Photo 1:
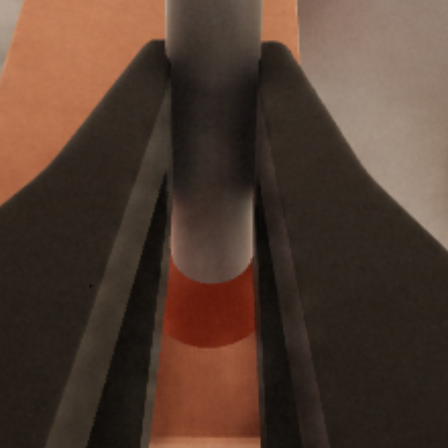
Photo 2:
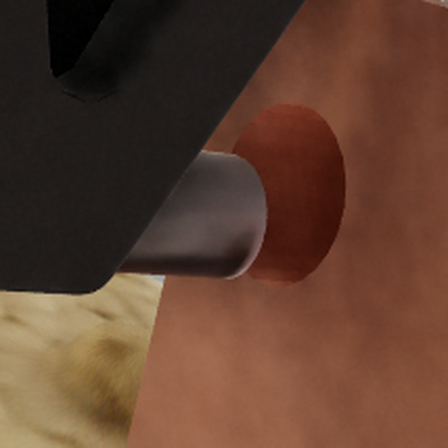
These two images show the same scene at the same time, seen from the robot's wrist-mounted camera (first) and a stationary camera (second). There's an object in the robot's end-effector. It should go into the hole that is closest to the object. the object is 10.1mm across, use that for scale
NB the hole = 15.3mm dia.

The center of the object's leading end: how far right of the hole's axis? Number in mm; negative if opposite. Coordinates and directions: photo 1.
0.3
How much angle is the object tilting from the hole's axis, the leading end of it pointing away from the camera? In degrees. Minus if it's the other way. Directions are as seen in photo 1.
-2
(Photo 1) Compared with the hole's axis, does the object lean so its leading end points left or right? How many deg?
1° left
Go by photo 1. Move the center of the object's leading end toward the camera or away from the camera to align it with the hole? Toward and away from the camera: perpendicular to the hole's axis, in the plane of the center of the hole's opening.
Toward
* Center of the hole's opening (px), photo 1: (210, 291)
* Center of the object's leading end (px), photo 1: (212, 257)
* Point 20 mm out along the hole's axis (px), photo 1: (207, 181)
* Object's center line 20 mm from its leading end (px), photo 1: (213, 140)
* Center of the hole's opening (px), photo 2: (281, 194)
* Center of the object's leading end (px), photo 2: (241, 218)
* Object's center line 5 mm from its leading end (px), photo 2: (191, 213)
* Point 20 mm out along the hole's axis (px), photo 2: (79, 166)
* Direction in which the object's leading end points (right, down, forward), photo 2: [0.67, -0.02, 0.74]
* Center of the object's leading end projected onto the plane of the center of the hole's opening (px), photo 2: (273, 222)
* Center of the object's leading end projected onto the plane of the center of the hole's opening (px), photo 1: (212, 274)
